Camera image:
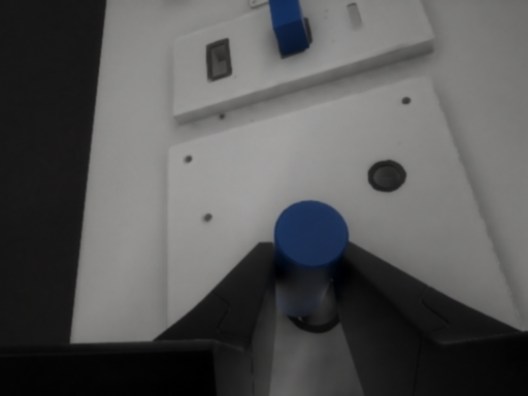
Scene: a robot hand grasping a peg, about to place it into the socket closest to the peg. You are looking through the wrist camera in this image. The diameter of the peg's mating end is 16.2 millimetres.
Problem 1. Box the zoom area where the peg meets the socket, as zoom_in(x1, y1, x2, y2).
zoom_in(150, 186, 360, 396)
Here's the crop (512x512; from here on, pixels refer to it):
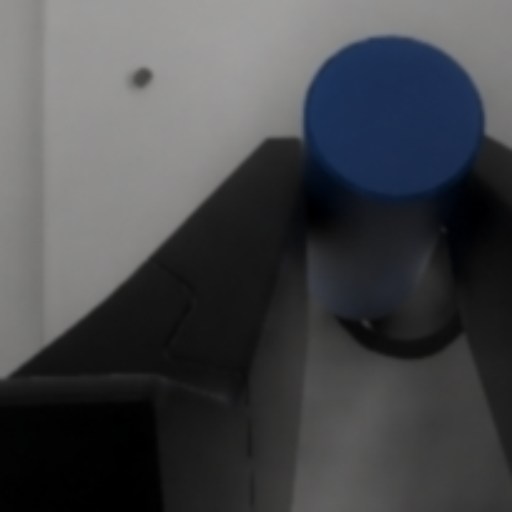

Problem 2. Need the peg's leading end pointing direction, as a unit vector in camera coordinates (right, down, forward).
[0.01, 0.47, 0.88]

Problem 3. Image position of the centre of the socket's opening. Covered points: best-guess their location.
(404, 274)

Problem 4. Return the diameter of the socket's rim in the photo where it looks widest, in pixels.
129 px

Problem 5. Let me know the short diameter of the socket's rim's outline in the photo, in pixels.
124 px

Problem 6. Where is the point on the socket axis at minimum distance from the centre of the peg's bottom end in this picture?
(397, 267)

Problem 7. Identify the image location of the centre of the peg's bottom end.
(359, 259)

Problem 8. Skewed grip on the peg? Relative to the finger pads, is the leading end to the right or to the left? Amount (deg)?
0 degrees

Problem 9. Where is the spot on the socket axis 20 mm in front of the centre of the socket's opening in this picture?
(370, 241)

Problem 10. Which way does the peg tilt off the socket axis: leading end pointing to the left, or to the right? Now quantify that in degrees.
left, 17 degrees

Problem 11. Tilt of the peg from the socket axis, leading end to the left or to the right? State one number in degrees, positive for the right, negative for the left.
-17

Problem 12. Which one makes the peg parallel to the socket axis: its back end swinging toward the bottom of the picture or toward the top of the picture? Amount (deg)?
down, 3 degrees

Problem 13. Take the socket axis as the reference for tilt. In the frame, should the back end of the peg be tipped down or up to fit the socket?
down

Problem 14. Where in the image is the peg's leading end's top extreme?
(357, 200)

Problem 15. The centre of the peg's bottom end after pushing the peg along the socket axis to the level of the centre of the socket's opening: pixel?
(367, 265)

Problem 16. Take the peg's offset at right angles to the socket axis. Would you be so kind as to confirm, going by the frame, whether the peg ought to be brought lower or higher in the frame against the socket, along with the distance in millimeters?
Lower, 1.4 mm

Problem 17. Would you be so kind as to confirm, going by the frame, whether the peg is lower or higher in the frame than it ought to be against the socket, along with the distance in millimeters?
Higher, 1.4 mm
